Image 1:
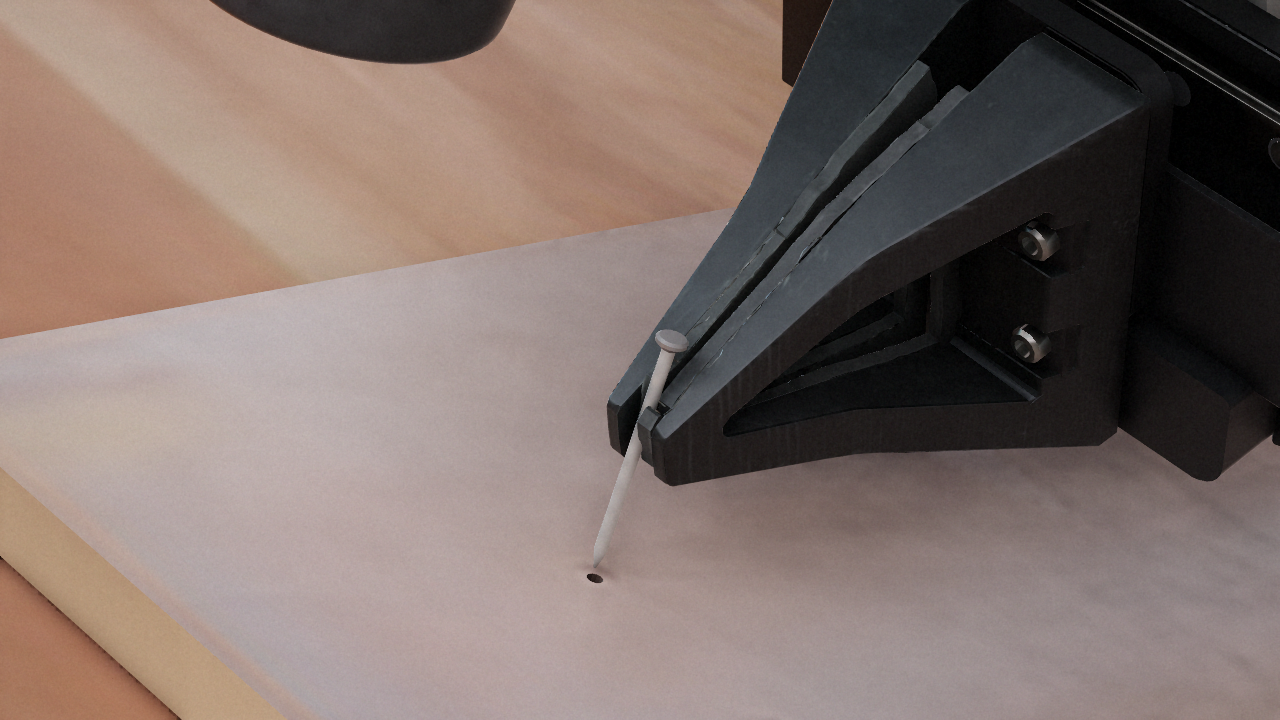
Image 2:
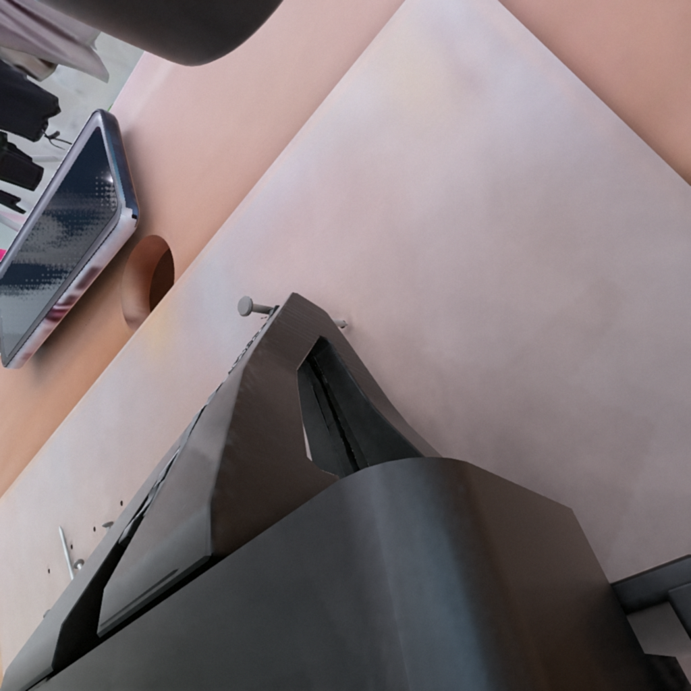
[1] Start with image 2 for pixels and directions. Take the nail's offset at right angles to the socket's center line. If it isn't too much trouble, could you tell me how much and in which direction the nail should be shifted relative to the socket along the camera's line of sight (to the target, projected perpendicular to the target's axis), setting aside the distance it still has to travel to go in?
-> 2 mm away from the camera
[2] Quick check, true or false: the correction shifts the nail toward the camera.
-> False
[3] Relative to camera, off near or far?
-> Near
